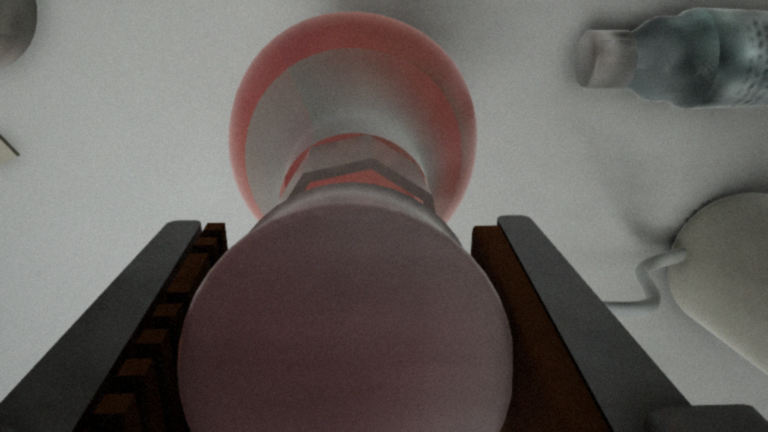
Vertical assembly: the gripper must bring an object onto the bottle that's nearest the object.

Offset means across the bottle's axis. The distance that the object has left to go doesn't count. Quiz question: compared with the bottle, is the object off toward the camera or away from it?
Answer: Away from it

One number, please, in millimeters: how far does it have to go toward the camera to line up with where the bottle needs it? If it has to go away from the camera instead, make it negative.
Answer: +5.0 mm

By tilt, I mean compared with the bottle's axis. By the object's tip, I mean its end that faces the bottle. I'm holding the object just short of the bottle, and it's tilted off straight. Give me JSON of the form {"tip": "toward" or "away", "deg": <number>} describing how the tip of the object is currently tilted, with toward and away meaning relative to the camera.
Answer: {"tip": "away", "deg": 12.1}

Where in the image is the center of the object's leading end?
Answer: (351, 309)

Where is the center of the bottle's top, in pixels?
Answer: (357, 244)

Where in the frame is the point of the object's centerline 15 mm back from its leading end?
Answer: (349, 347)

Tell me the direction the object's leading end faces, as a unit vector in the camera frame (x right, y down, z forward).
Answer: [-0.04, -0.09, 1.00]

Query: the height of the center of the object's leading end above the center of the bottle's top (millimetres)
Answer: 9.8

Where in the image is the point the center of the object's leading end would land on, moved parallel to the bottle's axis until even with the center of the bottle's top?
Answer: (351, 278)

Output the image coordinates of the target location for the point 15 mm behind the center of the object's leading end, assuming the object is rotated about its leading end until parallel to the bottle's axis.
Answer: (353, 377)

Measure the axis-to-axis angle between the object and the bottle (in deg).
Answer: 12.2

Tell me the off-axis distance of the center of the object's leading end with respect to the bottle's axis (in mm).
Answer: 5.1
